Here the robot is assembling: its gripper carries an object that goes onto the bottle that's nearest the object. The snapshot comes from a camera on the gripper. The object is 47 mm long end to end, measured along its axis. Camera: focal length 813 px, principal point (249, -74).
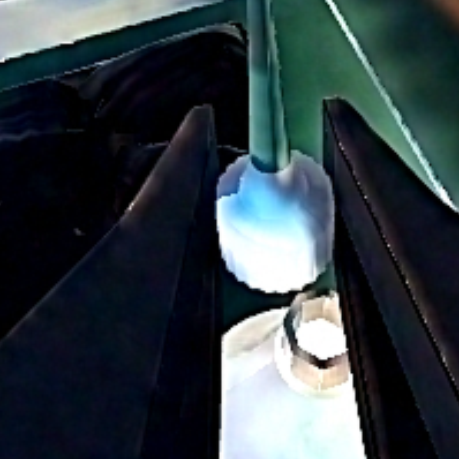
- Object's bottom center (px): (277, 237)
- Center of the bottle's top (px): (323, 326)
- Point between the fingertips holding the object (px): (269, 135)
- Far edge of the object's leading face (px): (283, 186)
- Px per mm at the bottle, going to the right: 6.7
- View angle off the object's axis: 31.2°
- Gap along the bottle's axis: 20.5 mm
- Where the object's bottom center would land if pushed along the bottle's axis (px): (273, 308)
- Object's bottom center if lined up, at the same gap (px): (332, 256)
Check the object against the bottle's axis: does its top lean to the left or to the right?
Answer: Left
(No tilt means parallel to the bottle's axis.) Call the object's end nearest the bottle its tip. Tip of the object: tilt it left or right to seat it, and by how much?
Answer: Left by 4.0°
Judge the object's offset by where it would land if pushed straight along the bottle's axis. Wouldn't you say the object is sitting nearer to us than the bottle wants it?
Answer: No
